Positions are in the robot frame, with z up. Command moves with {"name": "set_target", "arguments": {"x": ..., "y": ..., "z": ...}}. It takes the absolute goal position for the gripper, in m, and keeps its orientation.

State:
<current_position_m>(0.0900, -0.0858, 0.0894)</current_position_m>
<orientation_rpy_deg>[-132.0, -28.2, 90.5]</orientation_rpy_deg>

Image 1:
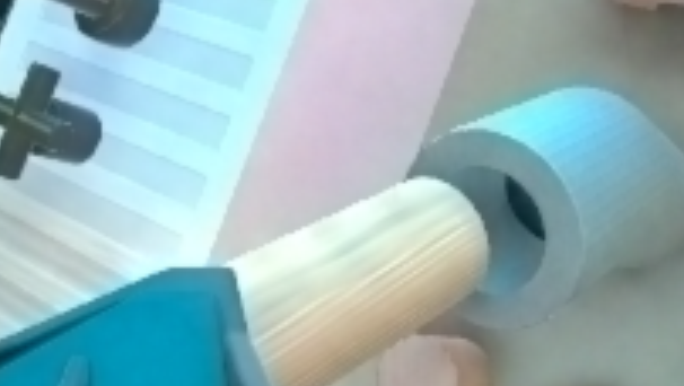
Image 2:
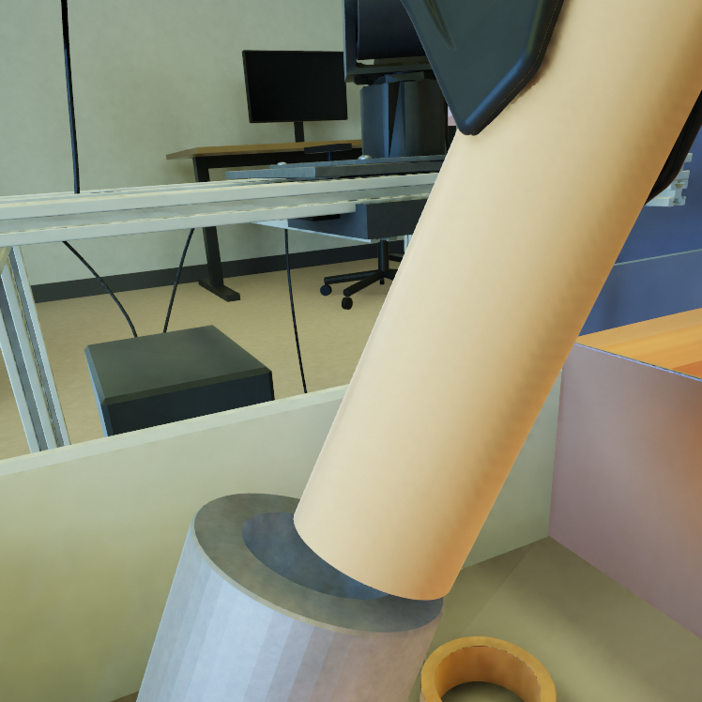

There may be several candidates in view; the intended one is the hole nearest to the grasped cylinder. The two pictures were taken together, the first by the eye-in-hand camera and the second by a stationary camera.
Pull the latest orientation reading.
[-132.0, -28.2, 90.5]
